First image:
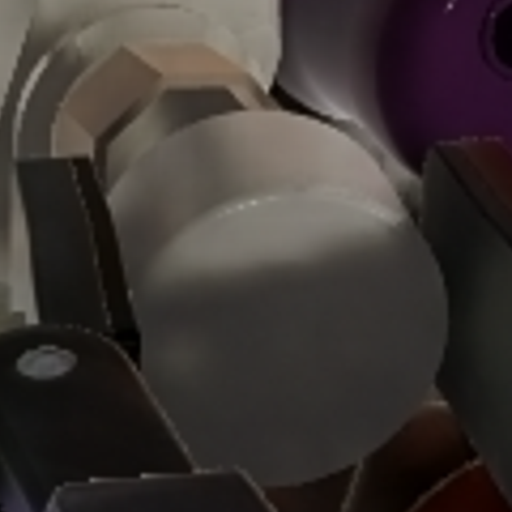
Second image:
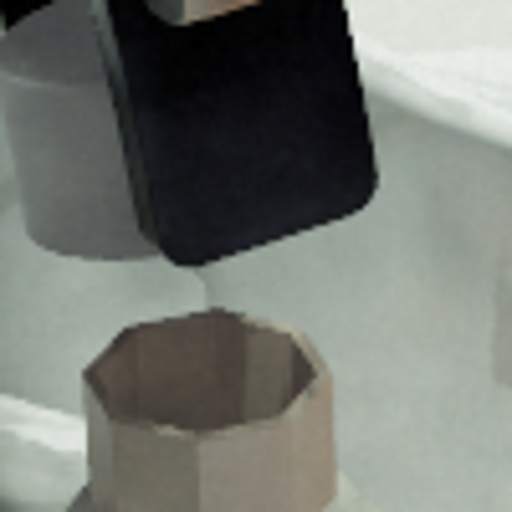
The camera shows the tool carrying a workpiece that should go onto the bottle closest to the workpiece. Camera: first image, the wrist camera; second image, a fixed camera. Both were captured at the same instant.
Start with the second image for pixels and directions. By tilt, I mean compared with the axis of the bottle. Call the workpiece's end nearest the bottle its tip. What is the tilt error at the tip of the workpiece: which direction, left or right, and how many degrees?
Right, 8°
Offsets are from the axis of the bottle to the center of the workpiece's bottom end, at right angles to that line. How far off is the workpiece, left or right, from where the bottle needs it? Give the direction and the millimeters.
1.9 mm left
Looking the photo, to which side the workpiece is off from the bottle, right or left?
Left
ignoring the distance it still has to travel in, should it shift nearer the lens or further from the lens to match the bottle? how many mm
nearer the lens, 1.4 mm
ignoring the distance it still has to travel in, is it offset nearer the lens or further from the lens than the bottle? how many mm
further from the lens, 1.4 mm
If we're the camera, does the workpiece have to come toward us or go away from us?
toward us
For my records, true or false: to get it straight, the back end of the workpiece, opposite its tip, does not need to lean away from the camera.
True
